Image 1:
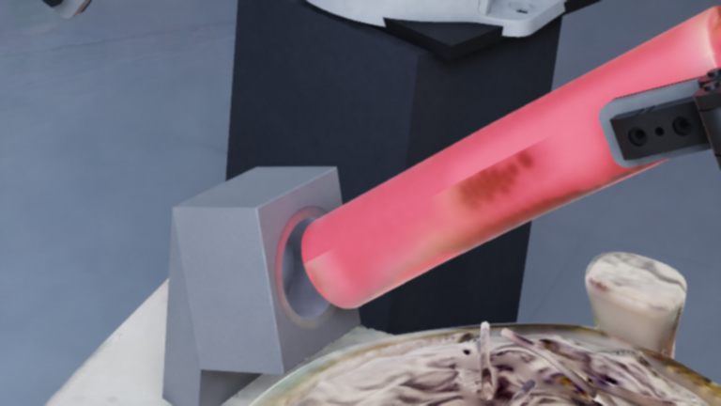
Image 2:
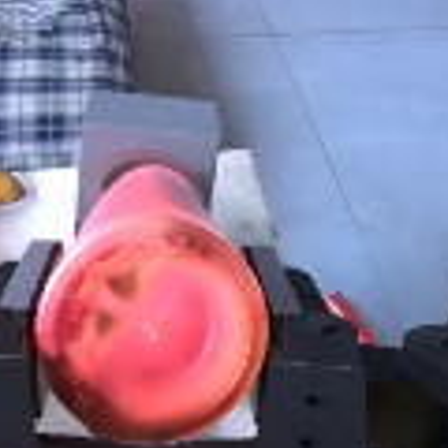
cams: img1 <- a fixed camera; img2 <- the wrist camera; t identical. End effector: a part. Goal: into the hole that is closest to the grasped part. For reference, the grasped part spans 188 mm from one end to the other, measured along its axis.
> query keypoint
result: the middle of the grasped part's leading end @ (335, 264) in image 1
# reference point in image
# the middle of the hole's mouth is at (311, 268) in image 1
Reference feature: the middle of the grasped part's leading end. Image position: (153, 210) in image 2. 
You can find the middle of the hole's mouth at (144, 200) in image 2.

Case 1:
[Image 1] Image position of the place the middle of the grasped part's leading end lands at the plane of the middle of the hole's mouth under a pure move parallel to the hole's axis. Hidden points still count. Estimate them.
(316, 264)

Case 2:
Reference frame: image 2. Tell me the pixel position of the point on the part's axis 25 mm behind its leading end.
(153, 216)

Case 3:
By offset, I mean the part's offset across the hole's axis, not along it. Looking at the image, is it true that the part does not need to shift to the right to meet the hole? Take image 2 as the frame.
Yes

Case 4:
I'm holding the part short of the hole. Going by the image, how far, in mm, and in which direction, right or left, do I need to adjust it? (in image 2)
4 mm, left

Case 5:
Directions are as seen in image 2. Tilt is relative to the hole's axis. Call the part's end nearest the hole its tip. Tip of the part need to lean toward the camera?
Yes

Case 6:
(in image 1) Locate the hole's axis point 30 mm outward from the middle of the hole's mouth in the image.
(378, 270)

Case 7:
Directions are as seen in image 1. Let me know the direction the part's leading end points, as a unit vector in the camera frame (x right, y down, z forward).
[-0.70, 0.38, 0.61]

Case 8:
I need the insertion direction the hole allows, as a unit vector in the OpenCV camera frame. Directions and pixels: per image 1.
[-0.84, -0.01, 0.54]

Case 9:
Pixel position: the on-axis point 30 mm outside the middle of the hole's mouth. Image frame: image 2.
(142, 238)

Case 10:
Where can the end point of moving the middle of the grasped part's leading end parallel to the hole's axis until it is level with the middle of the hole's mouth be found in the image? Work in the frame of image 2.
(153, 199)

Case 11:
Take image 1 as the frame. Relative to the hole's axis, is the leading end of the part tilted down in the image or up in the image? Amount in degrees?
22° down
